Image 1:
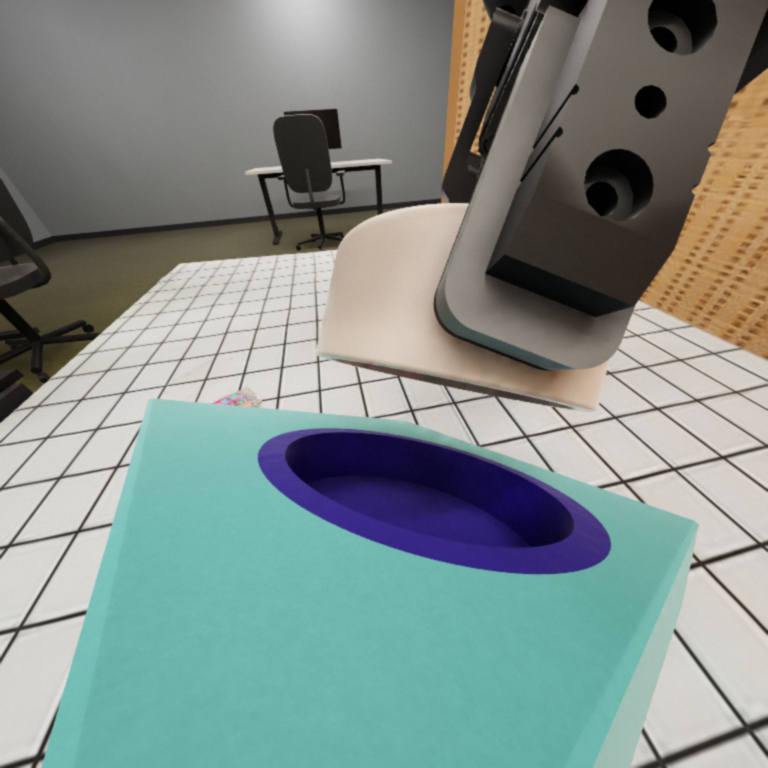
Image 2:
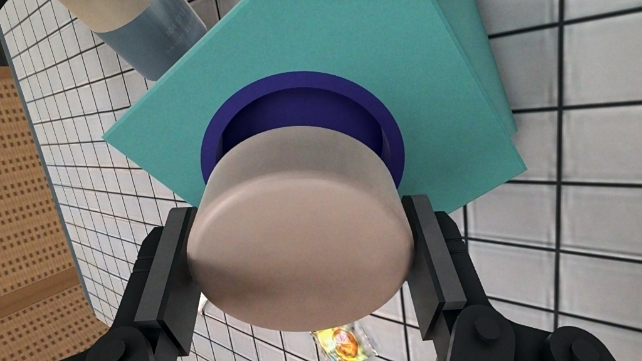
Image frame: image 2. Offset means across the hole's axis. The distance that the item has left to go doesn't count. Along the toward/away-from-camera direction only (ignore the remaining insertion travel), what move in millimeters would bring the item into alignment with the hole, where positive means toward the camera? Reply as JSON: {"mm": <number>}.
{"mm": 1.1}

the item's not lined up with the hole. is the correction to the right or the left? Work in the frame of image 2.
to the right

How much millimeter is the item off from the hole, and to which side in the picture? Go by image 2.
1.3 mm to the left
